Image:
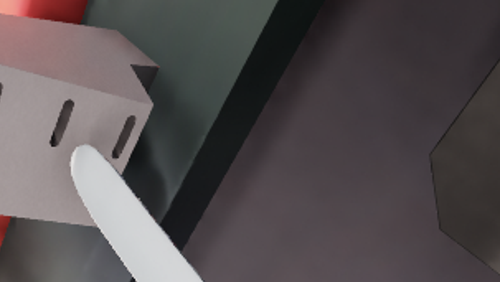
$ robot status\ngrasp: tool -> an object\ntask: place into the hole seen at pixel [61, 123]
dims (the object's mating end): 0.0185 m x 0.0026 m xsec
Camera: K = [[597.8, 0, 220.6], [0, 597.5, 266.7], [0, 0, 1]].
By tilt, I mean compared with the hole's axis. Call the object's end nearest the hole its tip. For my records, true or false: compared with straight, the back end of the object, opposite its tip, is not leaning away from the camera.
False
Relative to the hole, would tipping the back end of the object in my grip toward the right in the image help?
No
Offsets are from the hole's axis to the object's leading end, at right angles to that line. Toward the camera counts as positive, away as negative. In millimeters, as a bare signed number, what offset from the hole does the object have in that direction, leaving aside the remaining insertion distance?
-8.9
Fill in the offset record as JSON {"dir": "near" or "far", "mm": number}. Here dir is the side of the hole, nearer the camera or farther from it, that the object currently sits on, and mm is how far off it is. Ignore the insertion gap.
{"dir": "far", "mm": 8.9}
